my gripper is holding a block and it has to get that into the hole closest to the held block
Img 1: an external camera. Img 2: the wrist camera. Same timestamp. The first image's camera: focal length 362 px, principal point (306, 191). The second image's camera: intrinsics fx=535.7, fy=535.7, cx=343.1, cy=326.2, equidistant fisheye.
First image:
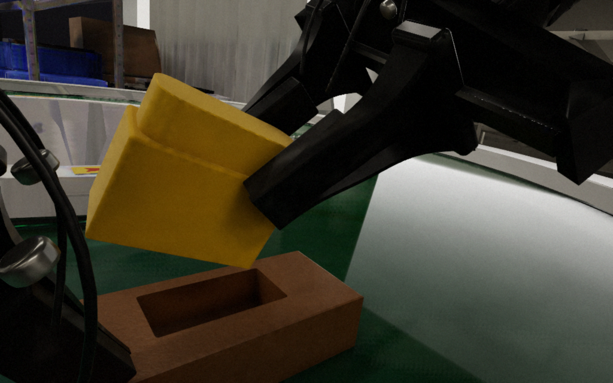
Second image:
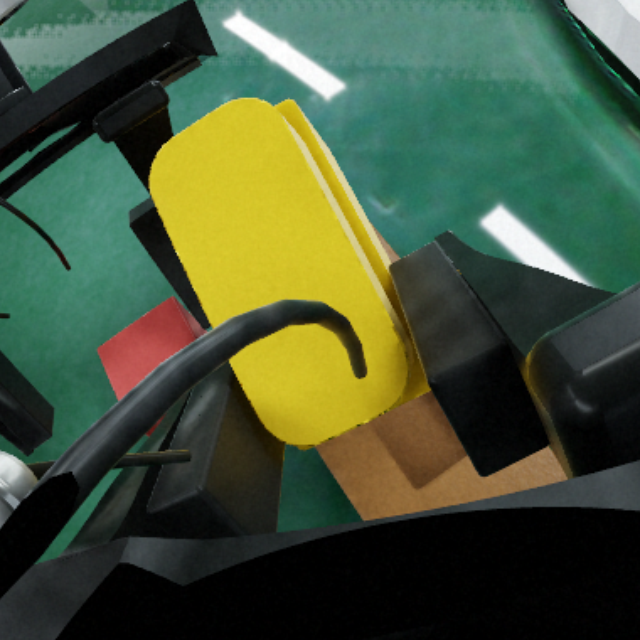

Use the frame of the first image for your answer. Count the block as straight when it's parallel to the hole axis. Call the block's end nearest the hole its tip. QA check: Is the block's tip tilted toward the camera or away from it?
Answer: The tip is tilted 8° away from the camera.

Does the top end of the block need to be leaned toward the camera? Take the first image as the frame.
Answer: No

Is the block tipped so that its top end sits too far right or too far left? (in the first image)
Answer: right

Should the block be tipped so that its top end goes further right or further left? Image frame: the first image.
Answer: left

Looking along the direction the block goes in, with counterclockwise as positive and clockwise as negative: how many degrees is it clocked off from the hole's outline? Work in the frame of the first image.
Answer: -9°

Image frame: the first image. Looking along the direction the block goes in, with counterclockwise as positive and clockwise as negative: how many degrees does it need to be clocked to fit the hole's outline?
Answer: 9°

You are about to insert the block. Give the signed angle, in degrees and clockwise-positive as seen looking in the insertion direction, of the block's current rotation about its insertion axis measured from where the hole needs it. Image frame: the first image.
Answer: +9°

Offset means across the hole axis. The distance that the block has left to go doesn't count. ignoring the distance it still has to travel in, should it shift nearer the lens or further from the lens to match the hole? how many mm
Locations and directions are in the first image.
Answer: further from the lens, 13 mm

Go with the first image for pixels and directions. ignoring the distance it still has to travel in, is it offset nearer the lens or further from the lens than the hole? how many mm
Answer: nearer the lens, 13 mm

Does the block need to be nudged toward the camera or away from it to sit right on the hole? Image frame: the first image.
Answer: Away from it

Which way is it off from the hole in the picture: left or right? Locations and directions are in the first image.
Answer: Left

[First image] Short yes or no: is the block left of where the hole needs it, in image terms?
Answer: Yes
